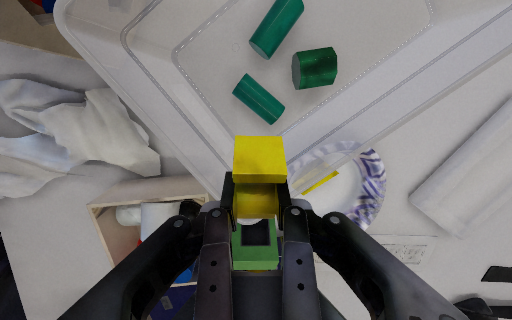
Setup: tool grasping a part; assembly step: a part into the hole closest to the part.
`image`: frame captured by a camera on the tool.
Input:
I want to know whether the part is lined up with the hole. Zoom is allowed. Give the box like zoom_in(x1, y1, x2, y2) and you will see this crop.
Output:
zoom_in(170, 130, 340, 300)
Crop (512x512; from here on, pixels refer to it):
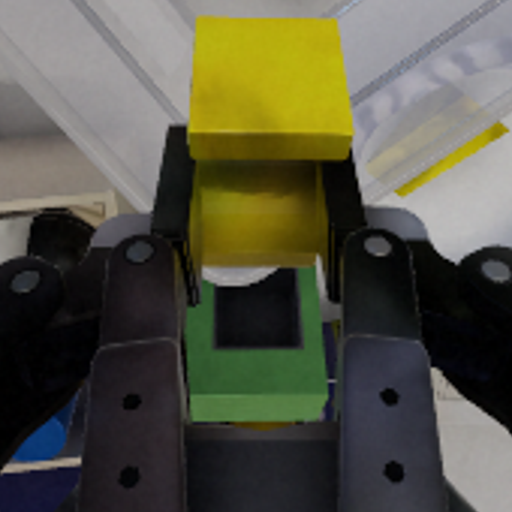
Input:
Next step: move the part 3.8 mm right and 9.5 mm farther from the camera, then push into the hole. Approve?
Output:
Not yet. Swing the part's tail end 4° farther from the camera, pivoting on its leading end. Then make that move, and slide it straight in.
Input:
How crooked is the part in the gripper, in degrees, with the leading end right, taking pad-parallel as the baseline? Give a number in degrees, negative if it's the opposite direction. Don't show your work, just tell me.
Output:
-4
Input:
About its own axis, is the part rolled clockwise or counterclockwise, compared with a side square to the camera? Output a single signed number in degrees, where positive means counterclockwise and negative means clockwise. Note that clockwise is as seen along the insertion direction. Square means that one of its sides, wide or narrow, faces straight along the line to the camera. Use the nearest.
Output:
6
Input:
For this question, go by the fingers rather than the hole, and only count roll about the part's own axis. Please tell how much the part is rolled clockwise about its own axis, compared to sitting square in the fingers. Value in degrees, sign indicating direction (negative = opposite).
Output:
0
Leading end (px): (256, 214)
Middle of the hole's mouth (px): (257, 304)
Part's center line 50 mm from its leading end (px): (266, 97)
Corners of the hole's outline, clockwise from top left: (217, 266), (294, 266), (300, 346), (215, 346)
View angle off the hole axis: 23°
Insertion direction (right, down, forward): [-0.06, 0.68, 0.73]
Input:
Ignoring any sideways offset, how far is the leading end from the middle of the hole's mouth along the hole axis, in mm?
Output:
Hard to tell at this size: probably 69 to 93 mm. A closer look would help.
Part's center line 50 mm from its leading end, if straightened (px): (269, 85)
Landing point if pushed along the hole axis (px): (244, 328)
